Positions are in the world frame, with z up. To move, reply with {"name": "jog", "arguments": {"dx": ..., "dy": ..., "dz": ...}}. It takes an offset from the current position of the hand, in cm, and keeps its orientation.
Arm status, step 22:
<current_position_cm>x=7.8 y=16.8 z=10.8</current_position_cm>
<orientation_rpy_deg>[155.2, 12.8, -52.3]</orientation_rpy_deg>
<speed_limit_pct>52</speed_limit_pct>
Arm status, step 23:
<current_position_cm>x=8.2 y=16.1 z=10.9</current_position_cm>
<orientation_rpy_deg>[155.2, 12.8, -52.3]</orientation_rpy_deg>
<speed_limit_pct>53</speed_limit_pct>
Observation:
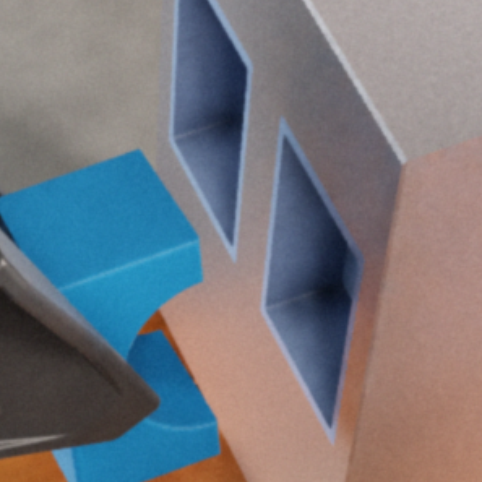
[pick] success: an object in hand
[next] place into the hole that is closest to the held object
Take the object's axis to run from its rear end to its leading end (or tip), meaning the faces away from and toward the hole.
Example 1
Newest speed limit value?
53%
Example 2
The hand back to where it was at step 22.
{"name": "jog", "arguments": {"dx": -0.4, "dy": 0.7, "dz": -0.1}}
